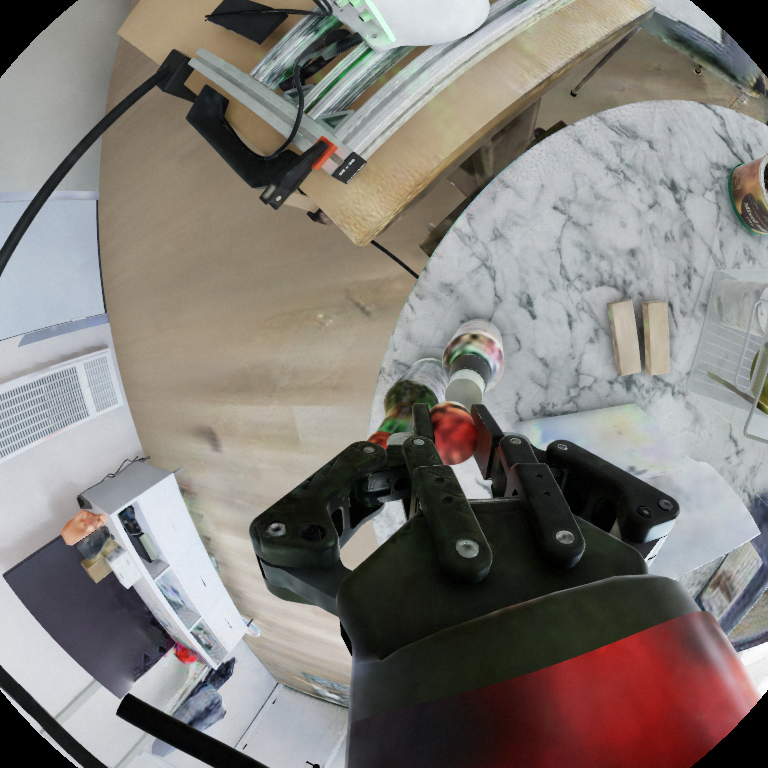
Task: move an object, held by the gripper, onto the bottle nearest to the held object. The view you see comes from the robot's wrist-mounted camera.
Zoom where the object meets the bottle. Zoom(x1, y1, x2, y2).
zoom(400, 350, 500, 450)
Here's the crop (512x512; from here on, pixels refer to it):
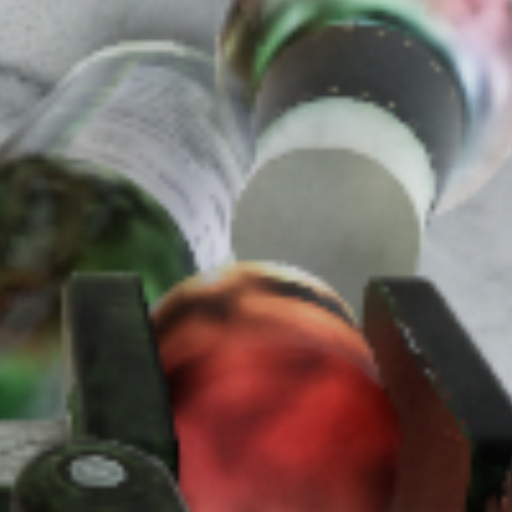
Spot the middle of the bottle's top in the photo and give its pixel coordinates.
(325, 239)
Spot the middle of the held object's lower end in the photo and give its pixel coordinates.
(243, 378)
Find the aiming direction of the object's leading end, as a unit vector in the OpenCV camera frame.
[0.02, -0.31, 0.95]
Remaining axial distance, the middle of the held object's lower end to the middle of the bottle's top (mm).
21.9 mm
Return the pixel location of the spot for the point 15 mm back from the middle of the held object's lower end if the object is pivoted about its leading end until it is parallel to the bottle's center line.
(219, 444)
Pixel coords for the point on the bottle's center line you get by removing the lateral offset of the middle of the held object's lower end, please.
(303, 314)
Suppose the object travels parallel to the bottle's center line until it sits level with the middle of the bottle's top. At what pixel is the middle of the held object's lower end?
(272, 298)
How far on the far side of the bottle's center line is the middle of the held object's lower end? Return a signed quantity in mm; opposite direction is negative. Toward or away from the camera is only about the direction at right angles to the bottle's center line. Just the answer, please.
8.5
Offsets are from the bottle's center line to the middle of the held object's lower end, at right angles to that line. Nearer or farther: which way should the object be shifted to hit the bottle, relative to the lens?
Nearer
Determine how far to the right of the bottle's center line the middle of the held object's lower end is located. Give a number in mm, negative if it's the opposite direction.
-3.6
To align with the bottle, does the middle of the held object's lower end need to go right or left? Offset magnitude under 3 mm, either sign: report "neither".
right
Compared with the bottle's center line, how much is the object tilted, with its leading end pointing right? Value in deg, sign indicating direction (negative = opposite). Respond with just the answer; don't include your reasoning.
-17
